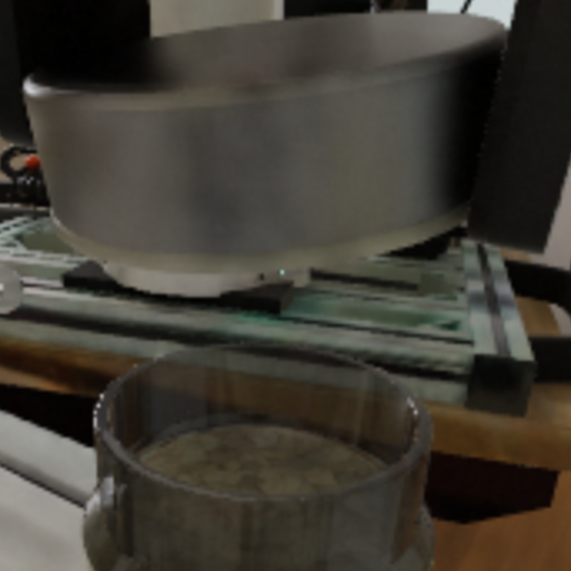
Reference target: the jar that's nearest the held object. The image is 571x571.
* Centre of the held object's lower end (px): (272, 186)
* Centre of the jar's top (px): (263, 404)
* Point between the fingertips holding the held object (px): (271, 195)
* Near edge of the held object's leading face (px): (273, 276)
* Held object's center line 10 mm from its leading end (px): (263, 85)
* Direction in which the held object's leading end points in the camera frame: [0.10, 0.85, 0.52]
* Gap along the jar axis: 0.0245 m
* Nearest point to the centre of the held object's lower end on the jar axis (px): (273, 190)
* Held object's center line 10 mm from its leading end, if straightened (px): (277, 83)
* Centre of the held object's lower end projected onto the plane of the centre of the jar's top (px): (263, 395)
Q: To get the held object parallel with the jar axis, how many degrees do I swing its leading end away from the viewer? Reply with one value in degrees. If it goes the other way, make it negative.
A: -7.5
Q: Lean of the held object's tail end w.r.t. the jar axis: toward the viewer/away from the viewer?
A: Toward
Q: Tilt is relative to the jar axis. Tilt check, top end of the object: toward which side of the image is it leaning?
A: Left
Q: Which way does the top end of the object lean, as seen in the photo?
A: Left
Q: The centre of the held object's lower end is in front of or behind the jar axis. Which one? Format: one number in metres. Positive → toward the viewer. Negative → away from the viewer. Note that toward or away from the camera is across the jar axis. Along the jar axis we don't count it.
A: -0.0024
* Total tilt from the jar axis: 10.7 degrees
